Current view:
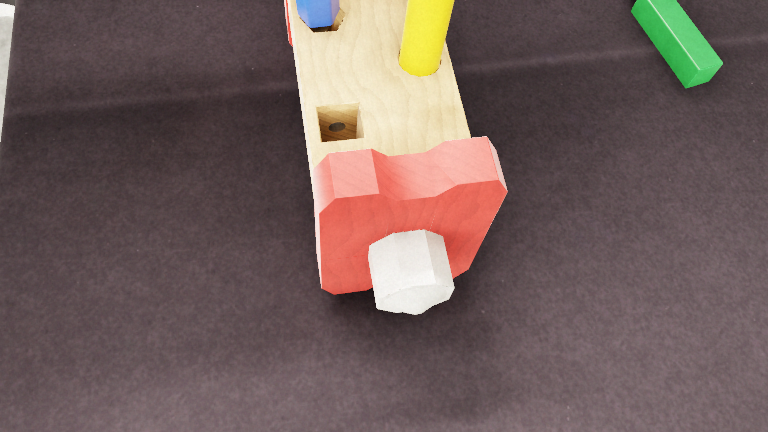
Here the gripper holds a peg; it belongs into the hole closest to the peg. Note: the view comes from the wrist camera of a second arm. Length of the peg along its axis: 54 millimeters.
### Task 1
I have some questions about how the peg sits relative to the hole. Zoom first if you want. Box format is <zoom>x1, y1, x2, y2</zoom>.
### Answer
<zoom>270, 0, 370, 100</zoom>
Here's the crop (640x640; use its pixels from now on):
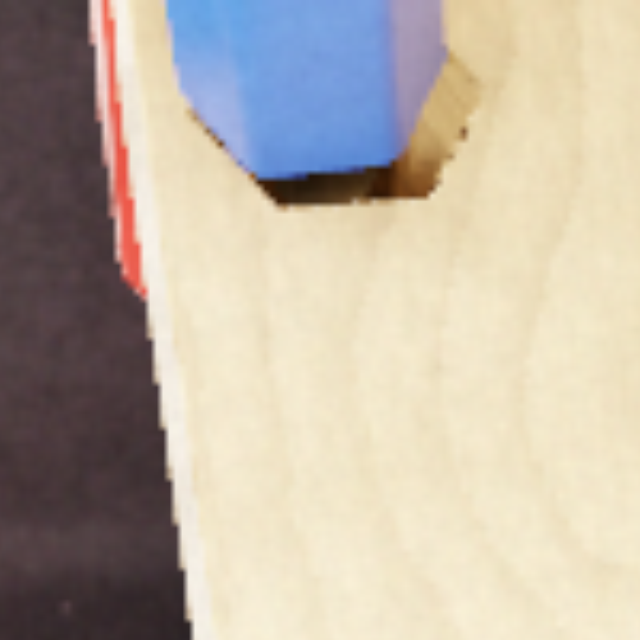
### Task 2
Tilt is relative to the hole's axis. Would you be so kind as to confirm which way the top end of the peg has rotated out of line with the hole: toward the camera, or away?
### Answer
Toward
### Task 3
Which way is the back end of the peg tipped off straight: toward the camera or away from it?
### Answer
The back end is tipped toward the camera.
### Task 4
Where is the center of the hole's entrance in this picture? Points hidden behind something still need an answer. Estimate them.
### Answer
(335, 103)
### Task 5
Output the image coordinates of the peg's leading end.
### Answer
(311, 71)
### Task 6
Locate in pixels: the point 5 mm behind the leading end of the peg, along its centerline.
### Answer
(307, 24)
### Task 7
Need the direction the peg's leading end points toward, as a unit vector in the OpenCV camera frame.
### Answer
[-0.04, 0.26, 0.96]
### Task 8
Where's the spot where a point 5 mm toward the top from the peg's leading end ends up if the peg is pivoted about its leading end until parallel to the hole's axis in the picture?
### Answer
(310, 11)
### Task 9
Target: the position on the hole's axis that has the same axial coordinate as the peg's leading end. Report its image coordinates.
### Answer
(335, 77)
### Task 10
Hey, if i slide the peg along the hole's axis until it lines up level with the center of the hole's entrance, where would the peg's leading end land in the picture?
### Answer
(312, 97)
